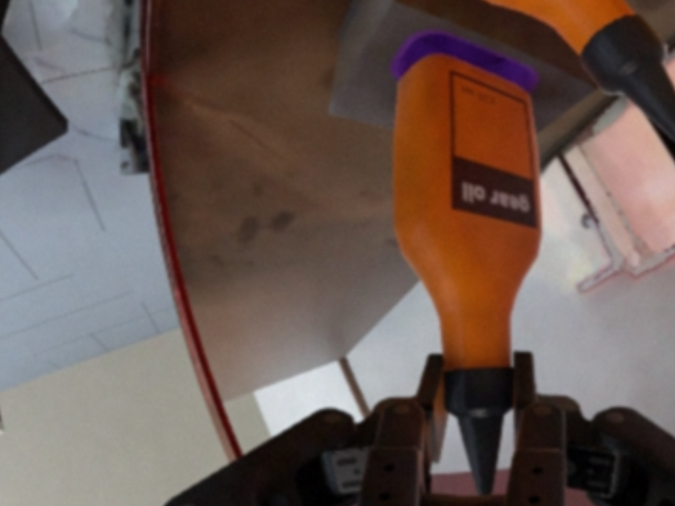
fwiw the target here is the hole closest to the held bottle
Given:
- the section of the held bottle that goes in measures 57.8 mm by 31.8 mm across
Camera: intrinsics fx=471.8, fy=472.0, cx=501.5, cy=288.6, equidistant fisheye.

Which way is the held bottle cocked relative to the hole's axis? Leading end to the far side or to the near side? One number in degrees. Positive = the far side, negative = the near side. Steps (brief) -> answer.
If it were straight, the held bottle would be seen about 49° from end-on
It's seen about 53° from end-on
Its rear end leans 53 - 49 = 4° to the far side, so its leading end points to the near side
=> -4

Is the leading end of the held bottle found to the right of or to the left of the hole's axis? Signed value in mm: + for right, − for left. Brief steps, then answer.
Leading end at [466, 86], hole at [466, 74]
Gap along the axis ≈ 6.8 mm
Pushed straight in, it lands at [465, 74]
Its miss has a component of 0.9 px left
Scale that way ≈ 2.34 px/mm
Offset = 0.9 / 2.34 = 0.4 mm
=> -0.4

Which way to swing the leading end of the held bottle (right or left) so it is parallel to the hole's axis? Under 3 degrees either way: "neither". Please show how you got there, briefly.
Leading end at [466, 86]
50 mm back along its center line: [469, 192]
If it were straight, that would be at [470, 188]
The difference has a component of 0.7 px left
At about 2.68 px/mm, that's 0.7 / 2.68 = 0.3 mm
Its rear end leans asin(0.3 / 50) = 0° that way
=> neither

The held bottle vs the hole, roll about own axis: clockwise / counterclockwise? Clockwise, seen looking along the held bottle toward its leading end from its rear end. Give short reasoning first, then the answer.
Across its leading end, its midline runs from [411, 65] to [513, 105]
Matched to the hole, that would run from [408, 68] to [516, 103]
So it's rolled about 4° clockwise
=> clockwise

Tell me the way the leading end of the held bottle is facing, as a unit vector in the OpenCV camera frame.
[-0.06, -0.98, 0.21]
